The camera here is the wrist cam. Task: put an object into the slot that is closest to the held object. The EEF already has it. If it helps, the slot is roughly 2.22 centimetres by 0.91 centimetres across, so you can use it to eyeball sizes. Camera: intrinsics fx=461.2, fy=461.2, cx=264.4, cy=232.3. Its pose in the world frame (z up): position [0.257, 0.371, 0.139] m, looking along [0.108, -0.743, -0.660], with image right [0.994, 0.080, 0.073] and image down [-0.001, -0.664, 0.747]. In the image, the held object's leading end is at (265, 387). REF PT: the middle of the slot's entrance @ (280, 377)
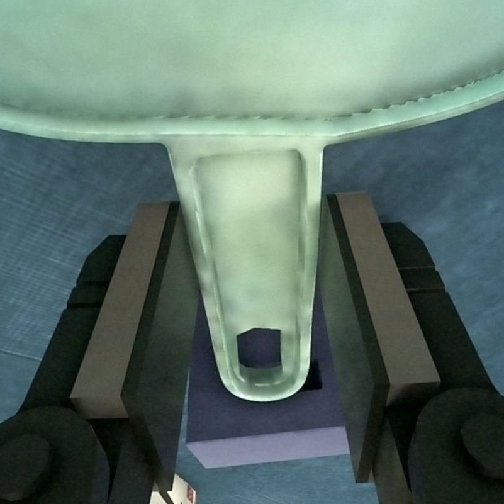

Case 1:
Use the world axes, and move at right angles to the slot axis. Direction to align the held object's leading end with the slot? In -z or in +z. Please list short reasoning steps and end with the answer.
Move right ≈ 4.5 mm, along [0.96, 0.21, -0.20]
Move away from the camera ≈ 2.4 mm, along [-0.19, -0.04, -0.98]
z: 4.5 × -0.2 + 2.4 × -0.98 = -3.3 mm
So: -z

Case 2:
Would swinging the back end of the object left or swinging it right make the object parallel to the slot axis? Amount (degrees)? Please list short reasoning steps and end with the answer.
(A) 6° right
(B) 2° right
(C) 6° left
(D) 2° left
Leading end at (265, 387)
50 mm back along its center line: (253, 259)
If it were straight, that would be at (228, 278)
The difference has a component of 29.7 px right
At about 5.42 px/mm, that's 29.7 / 5.42 = 5.5 mm
Its back end leans asin(5.5 / 50) = 6° that way, so its leading end points left
So: C

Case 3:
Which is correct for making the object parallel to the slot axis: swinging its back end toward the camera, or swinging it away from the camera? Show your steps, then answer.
If it were straight, the object would be seen about 24° from end-on
It's seen about 27° from end-on
Its back end leans 27 - 24 = 3° away from the camera, so its leading end points toward the camera
So: Toward

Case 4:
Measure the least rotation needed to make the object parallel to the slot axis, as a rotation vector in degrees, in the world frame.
[4, 1, 6]

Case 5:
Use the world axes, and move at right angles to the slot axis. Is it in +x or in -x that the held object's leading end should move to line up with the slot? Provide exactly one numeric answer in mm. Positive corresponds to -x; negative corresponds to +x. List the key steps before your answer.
Move right ≈ 4.5 mm, along [0.96, 0.21, -0.20]
Move away from the camera ≈ 2.4 mm, along [-0.19, -0.04, -0.98]
x: 4.5 × 0.96 + 2.4 × -0.19 = 3.9 mm
So: -3.9

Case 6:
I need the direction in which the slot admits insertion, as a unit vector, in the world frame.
[0.22, -0.98, 0.00]

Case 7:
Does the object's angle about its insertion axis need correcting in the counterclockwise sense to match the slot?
Yes.

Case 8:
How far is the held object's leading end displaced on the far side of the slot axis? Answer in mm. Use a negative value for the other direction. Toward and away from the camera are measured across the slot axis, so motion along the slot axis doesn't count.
-2.4

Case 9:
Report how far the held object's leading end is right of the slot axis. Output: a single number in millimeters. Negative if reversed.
-4.5

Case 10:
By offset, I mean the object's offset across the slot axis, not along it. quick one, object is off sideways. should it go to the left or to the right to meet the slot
to the right
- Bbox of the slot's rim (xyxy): [239, 357, 323, 398]
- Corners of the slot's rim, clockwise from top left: (239, 366), (318, 357), (323, 389), (240, 398)
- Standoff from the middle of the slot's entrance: 2.1 mm
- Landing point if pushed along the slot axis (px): (266, 390)
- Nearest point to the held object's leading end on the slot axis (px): (279, 374)
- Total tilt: 7°
